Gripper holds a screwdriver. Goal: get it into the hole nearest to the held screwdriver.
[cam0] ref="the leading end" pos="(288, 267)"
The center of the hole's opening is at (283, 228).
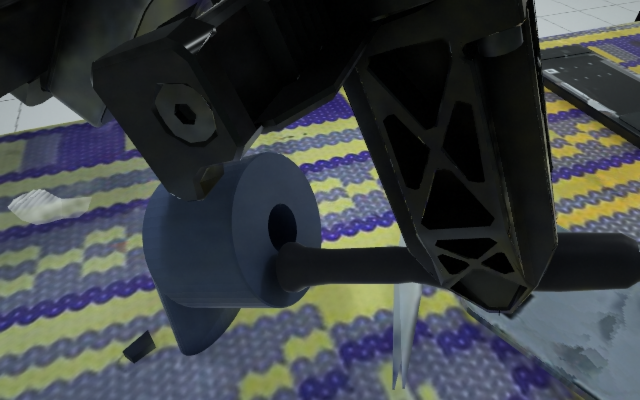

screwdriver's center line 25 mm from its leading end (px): (360, 265)
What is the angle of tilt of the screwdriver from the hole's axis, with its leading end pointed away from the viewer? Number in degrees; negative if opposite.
-2
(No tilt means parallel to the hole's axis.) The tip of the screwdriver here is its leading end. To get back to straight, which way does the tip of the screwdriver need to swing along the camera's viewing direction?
Away from the camera
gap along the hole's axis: 3 mm
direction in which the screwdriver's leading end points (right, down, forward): [-0.88, 0.09, 0.47]
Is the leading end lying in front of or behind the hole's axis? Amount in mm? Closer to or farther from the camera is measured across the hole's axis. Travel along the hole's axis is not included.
3 mm in front
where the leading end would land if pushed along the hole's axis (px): (280, 267)
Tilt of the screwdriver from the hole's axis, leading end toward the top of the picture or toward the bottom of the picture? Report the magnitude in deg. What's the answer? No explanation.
1° up
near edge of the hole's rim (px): (268, 228)
